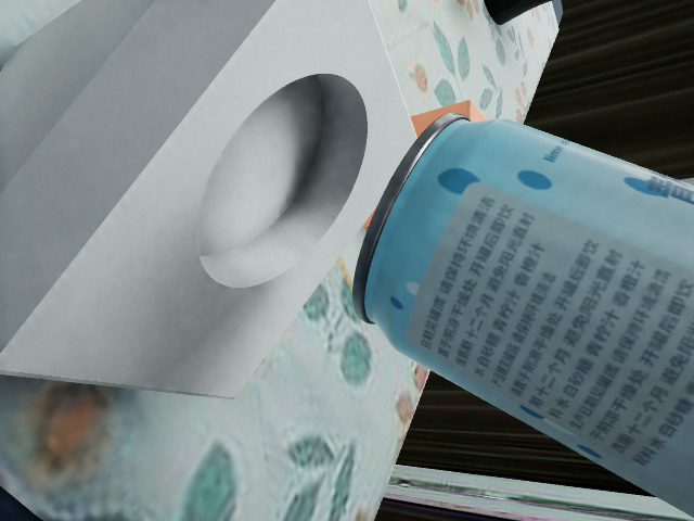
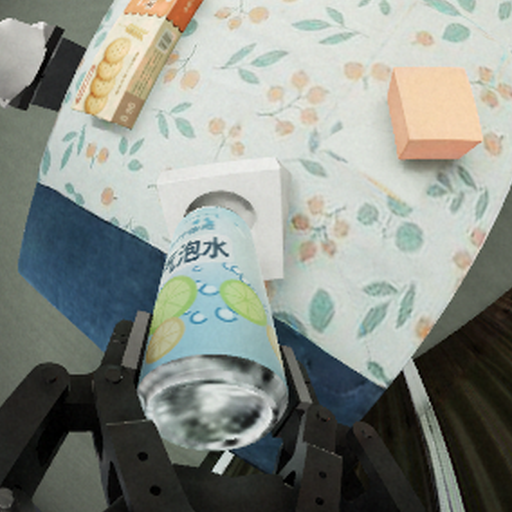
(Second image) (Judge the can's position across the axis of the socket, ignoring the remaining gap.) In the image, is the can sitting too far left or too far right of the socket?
Left
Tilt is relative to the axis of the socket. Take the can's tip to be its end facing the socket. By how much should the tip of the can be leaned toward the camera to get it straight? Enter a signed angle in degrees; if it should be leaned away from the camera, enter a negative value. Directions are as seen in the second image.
8°
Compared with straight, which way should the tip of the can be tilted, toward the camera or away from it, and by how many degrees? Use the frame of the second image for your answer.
Toward the camera, 8°
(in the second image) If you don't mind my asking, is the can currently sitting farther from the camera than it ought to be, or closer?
closer
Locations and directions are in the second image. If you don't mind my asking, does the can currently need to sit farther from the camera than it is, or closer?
farther
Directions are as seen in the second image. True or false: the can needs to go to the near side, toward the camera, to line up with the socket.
False
